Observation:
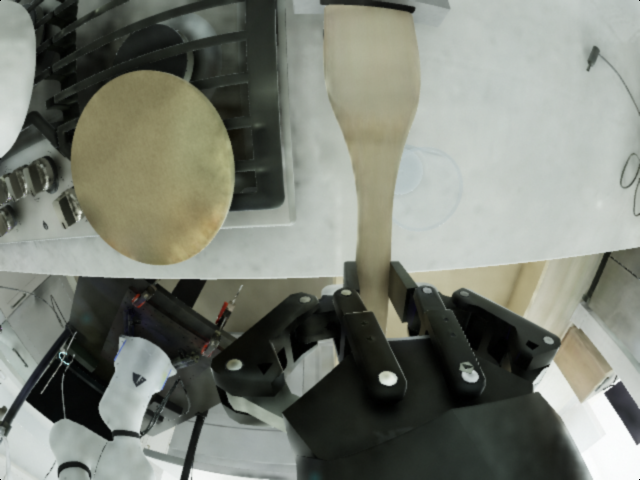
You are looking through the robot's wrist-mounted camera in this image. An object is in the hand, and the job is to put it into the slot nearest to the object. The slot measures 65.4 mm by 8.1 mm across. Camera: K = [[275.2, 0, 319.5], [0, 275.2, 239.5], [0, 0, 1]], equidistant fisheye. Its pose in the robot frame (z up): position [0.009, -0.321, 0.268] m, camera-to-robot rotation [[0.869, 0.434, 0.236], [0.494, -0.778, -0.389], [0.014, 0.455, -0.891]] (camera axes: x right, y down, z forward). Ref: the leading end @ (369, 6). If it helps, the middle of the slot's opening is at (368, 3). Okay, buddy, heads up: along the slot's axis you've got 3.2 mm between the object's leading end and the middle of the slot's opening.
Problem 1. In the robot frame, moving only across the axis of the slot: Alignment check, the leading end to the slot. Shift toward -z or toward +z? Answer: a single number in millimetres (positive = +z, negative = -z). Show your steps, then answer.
Move to the right ≈ -0.1 mm, along [0.81, 0.55, 0.21]
Move away from the viewer ≈ 0.1 mm, along [0.39, -0.22, -0.89]
z: -0.1 × 0.21 + 0.1 × -0.89 = -0.1 mm
Answer: -0.1
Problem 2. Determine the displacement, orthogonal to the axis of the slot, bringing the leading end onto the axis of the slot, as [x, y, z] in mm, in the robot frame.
[0.0, -0.1, -0.1]
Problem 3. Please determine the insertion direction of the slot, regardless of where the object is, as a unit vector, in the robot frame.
[-0.44, 0.80, -0.39]
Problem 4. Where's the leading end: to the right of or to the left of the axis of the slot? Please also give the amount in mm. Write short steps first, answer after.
Leading end at (369, 6), slot at (368, 3)
Gap along the axis ≈ 3.2 mm
Pushed straight in, it lands at (368, 3)
Its miss has a component of 0.2 px to the right
Scale that way ≈ 1.48 px/mm
Offset = 0.2 / 1.48 = 0.1 mm
Answer: Right, 0.1 mm
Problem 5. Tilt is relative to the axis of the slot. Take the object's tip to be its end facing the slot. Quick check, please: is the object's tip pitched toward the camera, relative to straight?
Yes
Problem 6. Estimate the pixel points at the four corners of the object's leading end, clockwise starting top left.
(328, 3), (408, 10), (407, 12), (328, 5)
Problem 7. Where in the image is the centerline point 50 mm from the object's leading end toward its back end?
(373, 67)
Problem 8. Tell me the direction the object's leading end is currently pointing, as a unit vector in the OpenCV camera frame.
[0.00, -0.98, -0.19]
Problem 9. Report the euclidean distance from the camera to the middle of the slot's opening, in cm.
21.0 cm
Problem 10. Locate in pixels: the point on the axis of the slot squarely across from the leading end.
(368, 6)
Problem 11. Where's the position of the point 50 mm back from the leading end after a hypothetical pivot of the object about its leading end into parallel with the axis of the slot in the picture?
(374, 63)
